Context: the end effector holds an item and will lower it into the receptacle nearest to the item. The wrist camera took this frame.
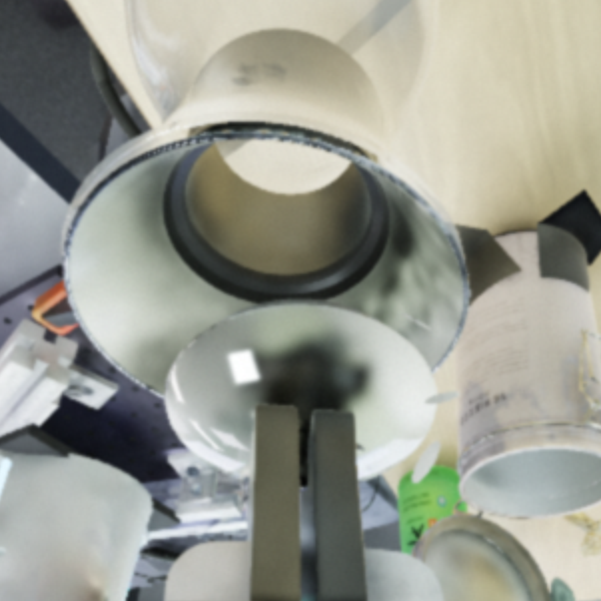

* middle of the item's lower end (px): x=302, y=384
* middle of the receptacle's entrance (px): x=266, y=311
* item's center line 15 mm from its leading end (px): x=301, y=443
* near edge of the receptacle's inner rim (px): x=270, y=140
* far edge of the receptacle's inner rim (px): x=263, y=419
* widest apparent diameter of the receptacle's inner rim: 391 px
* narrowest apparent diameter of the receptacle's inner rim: 278 px
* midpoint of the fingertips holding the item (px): x=300, y=446
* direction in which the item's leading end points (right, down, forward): [-0.01, -0.79, 0.62]
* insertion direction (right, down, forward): [0.01, -0.85, 0.52]
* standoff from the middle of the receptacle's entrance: 17.7 mm
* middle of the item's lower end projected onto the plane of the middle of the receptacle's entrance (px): x=304, y=316
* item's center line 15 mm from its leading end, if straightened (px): x=299, y=449

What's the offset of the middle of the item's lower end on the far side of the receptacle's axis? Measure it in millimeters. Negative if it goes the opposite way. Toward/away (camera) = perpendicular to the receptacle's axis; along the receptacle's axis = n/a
+0.6

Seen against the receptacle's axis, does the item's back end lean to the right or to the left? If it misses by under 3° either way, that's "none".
none

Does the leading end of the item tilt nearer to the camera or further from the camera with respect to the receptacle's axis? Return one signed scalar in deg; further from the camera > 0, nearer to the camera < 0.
+7.0

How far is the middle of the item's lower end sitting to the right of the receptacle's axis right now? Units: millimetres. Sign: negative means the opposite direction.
+8.0

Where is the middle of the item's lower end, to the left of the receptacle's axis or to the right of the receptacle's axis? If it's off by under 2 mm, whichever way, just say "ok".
right
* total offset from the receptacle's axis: 8.0 mm
